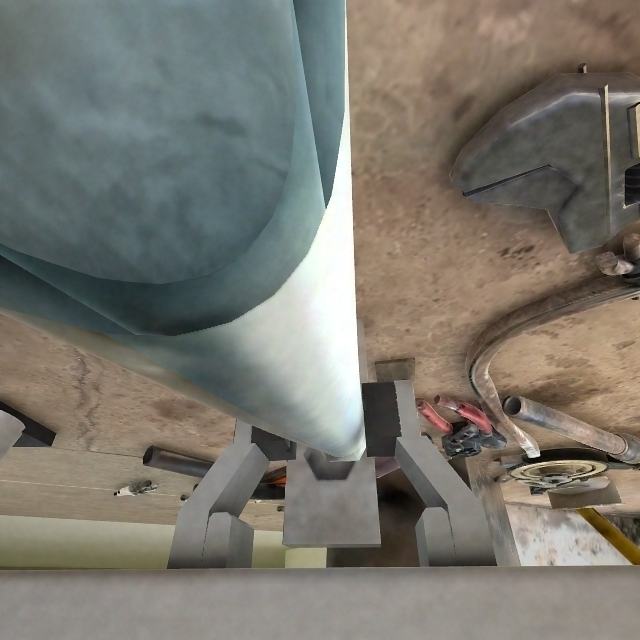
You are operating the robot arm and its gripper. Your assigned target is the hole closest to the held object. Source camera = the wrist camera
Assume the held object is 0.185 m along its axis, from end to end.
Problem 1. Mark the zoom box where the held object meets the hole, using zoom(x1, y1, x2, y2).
zoom(210, 270, 460, 520)
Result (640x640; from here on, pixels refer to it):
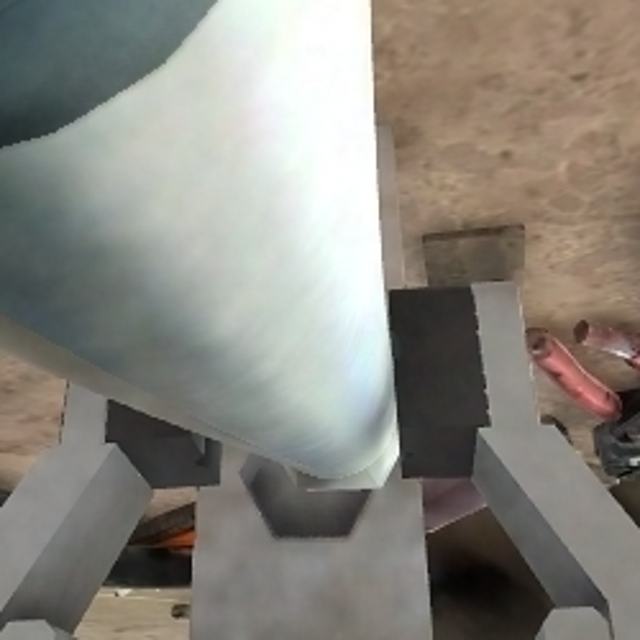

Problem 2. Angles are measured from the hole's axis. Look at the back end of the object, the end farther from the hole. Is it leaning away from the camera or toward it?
Toward it

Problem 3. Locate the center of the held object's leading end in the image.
x=343, y=424

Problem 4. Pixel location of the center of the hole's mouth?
x=309, y=470

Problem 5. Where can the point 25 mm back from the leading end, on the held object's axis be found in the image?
x=334, y=411

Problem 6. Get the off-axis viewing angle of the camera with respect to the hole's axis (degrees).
17

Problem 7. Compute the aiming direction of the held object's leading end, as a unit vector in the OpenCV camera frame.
[0.12, 0.37, 0.92]

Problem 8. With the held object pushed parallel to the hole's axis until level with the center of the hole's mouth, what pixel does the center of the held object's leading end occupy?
x=352, y=465

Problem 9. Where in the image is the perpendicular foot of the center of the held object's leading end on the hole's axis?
x=295, y=430
